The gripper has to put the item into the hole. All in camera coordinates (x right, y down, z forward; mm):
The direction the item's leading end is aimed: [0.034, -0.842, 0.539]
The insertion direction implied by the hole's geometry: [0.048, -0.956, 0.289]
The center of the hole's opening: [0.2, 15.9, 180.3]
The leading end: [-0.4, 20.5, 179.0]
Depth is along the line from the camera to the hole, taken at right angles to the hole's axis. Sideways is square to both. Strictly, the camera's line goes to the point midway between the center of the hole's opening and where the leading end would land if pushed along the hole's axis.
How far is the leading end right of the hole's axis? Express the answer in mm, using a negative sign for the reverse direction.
0

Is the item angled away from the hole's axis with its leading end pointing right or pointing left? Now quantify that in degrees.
left, 1°

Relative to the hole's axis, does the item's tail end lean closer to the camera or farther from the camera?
closer
